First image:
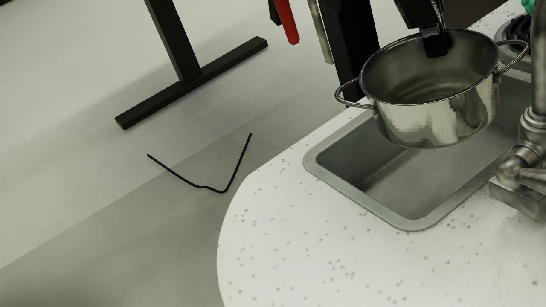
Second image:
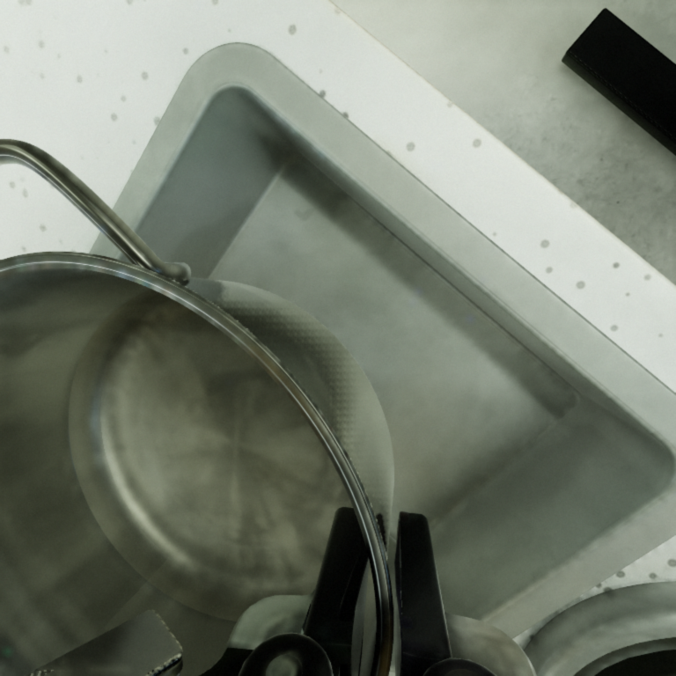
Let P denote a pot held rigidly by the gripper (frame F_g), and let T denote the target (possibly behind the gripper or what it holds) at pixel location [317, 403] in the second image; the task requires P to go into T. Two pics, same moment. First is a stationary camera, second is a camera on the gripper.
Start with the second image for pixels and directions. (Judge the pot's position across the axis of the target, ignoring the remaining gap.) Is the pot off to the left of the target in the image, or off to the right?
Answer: It's off to the left.
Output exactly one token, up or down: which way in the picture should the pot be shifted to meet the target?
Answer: up
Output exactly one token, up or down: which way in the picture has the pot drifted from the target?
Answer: down
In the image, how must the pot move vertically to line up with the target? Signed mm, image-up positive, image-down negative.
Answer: +5.3 mm
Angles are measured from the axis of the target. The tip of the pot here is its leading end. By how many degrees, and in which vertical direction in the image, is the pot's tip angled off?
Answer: 2° down
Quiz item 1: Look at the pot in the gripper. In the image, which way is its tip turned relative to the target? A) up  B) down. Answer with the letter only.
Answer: B
